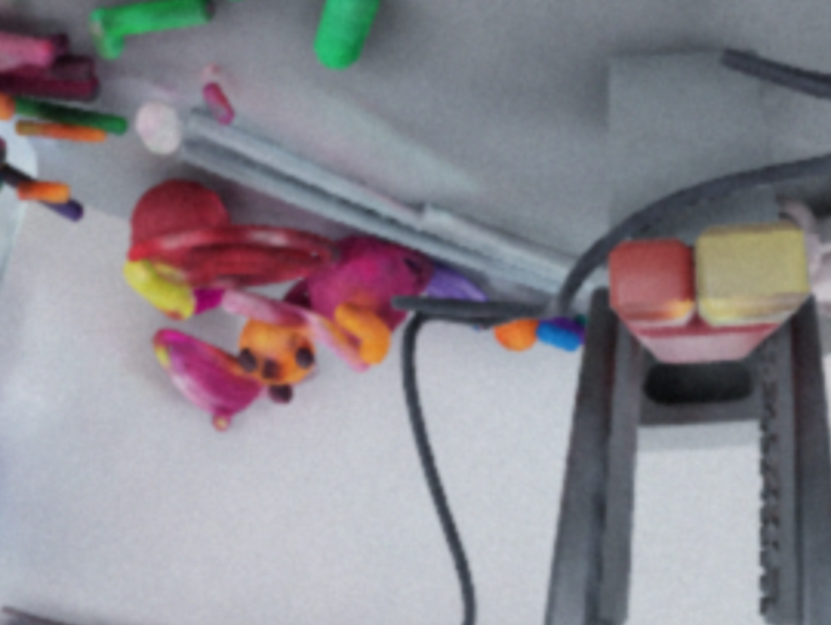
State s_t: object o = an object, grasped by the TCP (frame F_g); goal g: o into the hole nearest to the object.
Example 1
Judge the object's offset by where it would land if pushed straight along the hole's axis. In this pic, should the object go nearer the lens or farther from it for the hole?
Nearer
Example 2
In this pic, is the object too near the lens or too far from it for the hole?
Too far
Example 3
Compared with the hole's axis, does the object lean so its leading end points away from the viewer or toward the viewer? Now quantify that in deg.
away, 12°
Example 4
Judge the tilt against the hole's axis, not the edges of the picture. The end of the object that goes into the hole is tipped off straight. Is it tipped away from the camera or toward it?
away
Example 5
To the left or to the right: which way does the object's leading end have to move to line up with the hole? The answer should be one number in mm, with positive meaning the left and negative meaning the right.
0.3
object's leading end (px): (702, 335)
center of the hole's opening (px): (699, 371)
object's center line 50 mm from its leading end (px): (704, 305)
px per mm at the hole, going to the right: 5.0
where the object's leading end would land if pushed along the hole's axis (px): (702, 339)
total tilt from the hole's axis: 12°
